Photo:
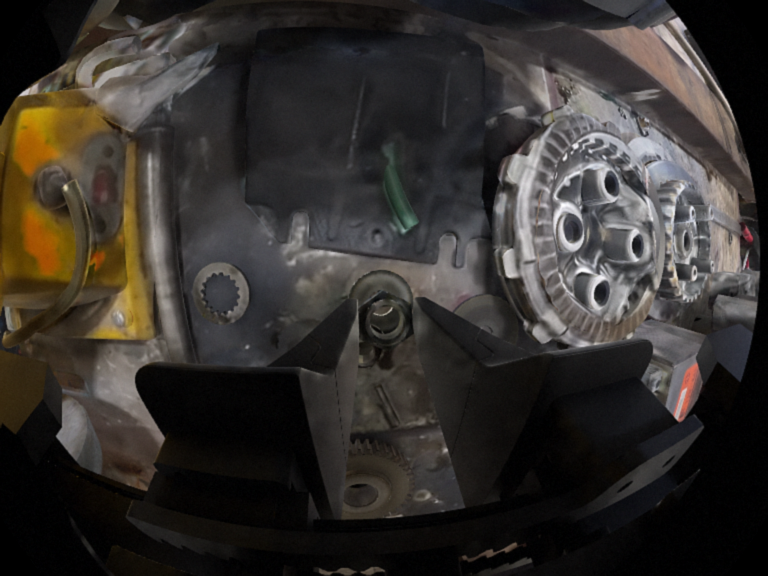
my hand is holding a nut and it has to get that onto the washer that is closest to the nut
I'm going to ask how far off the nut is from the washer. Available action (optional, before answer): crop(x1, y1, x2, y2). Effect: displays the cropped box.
crop(300, 250, 450, 400)
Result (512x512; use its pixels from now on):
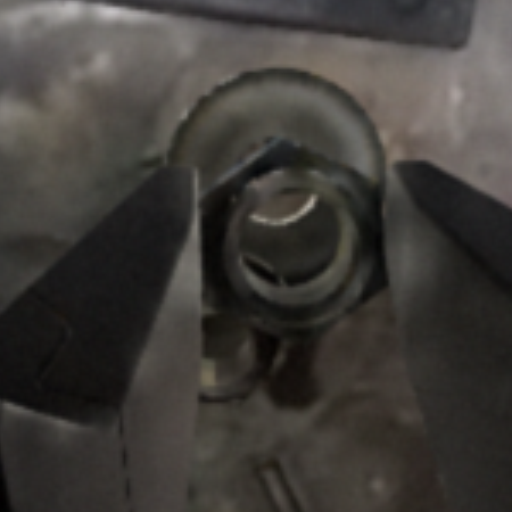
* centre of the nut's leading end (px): [288, 235]
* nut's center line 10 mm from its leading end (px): [295, 250]
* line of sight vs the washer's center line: 14.4°
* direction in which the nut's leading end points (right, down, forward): [-0.08, -0.06, 1.00]
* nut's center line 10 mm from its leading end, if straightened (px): [304, 257]
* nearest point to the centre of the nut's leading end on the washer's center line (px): [300, 207]
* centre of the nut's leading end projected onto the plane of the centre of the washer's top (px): [267, 206]
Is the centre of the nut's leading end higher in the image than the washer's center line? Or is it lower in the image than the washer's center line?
lower
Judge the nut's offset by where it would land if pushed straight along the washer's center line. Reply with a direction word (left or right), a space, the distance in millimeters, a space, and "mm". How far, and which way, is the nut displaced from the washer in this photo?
left 1.4 mm
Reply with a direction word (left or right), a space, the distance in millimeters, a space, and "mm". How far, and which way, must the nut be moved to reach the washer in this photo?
right 1.4 mm
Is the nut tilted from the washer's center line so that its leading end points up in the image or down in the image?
down
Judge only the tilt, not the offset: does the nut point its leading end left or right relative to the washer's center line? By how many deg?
right, 5.4°
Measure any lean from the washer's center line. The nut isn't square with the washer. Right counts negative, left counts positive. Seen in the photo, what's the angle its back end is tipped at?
5.4°
